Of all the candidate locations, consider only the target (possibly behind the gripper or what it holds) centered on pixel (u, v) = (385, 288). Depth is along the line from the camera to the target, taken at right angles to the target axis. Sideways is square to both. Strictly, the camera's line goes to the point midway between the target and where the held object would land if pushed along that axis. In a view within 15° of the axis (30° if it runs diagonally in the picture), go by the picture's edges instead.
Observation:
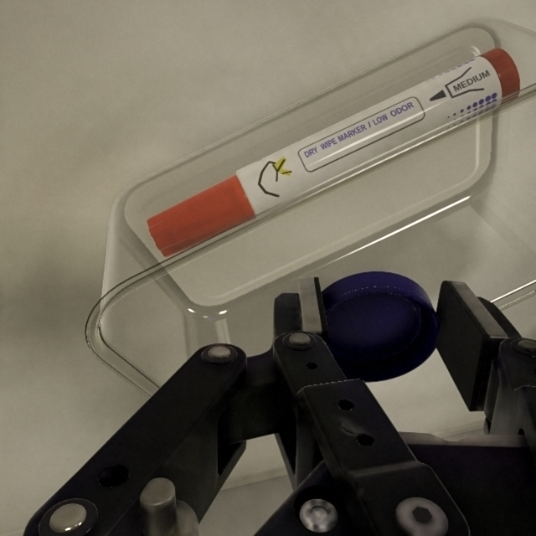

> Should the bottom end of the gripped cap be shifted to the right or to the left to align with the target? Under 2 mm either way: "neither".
Right

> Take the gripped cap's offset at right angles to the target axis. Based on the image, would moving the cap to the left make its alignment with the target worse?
Yes

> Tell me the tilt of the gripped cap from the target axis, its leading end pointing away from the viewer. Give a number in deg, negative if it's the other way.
17

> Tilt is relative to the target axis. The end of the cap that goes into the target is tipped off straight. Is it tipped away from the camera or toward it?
away

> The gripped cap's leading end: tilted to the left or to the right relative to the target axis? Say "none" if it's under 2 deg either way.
Right

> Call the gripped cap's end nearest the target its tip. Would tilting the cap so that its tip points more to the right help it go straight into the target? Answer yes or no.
no

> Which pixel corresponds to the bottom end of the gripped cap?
(368, 318)

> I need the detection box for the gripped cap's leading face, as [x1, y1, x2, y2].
[307, 270, 432, 360]

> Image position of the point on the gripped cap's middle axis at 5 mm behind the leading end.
(371, 329)

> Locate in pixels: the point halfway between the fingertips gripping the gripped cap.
(375, 306)

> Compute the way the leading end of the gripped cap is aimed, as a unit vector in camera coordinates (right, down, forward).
[0.00, -0.62, 0.78]

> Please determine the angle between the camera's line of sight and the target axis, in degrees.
59 deg

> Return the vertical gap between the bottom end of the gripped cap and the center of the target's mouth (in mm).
8 mm

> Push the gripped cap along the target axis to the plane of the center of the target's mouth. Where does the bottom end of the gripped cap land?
(359, 301)

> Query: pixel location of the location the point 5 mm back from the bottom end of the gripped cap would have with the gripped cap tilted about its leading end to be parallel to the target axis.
(375, 330)
